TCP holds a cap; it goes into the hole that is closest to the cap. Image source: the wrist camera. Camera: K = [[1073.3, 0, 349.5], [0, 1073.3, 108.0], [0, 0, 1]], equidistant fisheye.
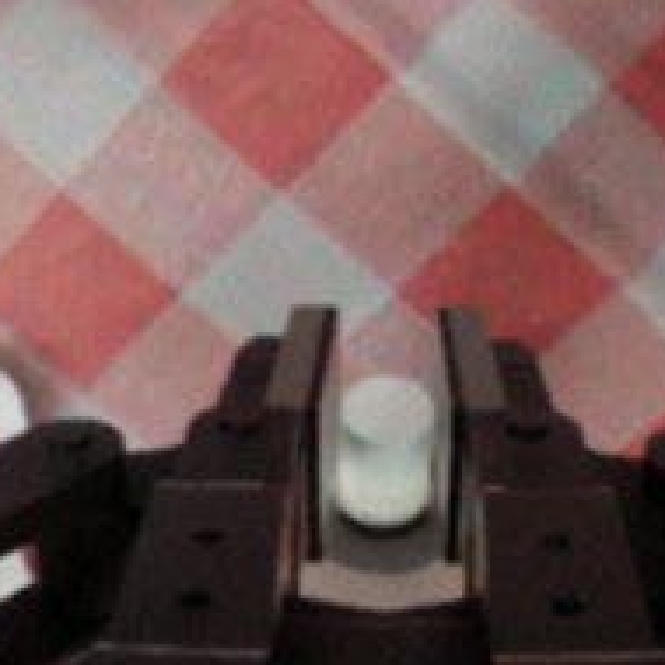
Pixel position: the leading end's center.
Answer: (381, 488)

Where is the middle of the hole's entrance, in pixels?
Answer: (383, 495)

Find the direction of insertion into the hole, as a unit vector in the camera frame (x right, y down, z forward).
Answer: [0.01, 0.78, 0.63]

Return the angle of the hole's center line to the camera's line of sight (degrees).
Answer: 30°

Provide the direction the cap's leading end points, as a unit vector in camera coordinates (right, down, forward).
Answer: [-0.03, 0.84, 0.54]

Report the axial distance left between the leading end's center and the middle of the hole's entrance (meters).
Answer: 0.0010 m

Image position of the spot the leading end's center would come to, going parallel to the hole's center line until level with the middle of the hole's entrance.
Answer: (381, 491)

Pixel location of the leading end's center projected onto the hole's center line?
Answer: (383, 491)

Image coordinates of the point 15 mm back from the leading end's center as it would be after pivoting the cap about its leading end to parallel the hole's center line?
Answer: (382, 436)

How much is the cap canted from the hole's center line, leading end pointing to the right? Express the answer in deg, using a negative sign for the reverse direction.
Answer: -2

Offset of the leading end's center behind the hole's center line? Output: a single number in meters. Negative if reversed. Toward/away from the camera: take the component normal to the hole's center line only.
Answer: 0.0006

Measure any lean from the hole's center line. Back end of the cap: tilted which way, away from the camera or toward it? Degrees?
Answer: Away from the camera, 7°
